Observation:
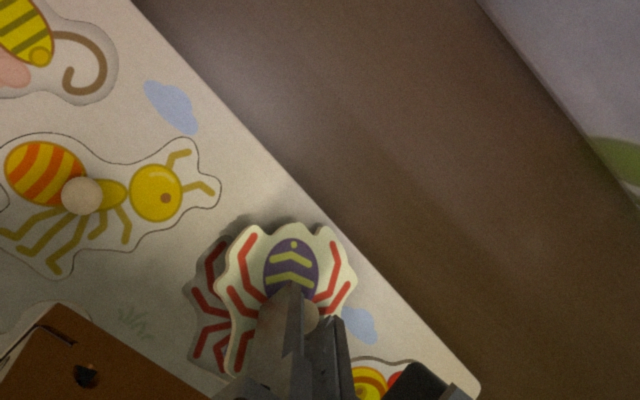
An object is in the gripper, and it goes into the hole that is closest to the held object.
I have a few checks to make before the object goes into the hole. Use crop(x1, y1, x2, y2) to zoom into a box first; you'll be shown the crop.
crop(120, 100, 420, 400)
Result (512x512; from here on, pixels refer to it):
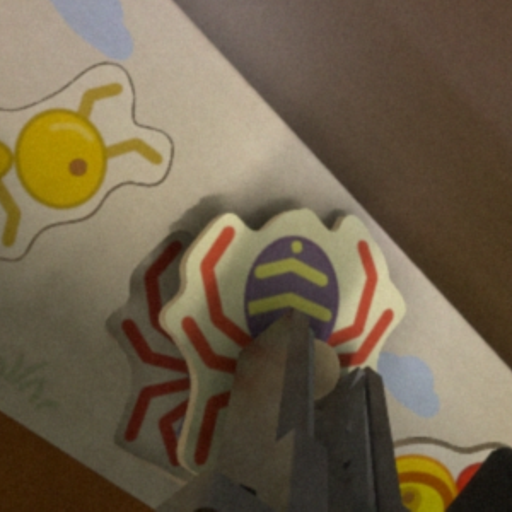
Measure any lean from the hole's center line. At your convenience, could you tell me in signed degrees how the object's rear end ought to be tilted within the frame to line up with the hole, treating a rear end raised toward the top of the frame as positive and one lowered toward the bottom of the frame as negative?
-16°
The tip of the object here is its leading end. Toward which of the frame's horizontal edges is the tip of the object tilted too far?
Toward the bottom edge
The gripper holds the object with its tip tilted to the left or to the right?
The tip is tilted to the left.
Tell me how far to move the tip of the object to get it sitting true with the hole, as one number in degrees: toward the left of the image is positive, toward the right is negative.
-14°
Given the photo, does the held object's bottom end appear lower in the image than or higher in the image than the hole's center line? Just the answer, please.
higher
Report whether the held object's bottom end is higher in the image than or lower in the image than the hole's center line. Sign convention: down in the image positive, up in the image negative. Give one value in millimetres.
-7
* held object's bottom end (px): (287, 347)
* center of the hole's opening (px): (235, 354)
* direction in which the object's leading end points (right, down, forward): [-0.54, 0.12, 0.83]
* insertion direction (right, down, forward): [-0.34, -0.17, 0.93]
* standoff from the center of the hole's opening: 16 mm
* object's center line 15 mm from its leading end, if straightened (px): (308, 372)
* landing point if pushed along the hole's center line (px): (267, 323)
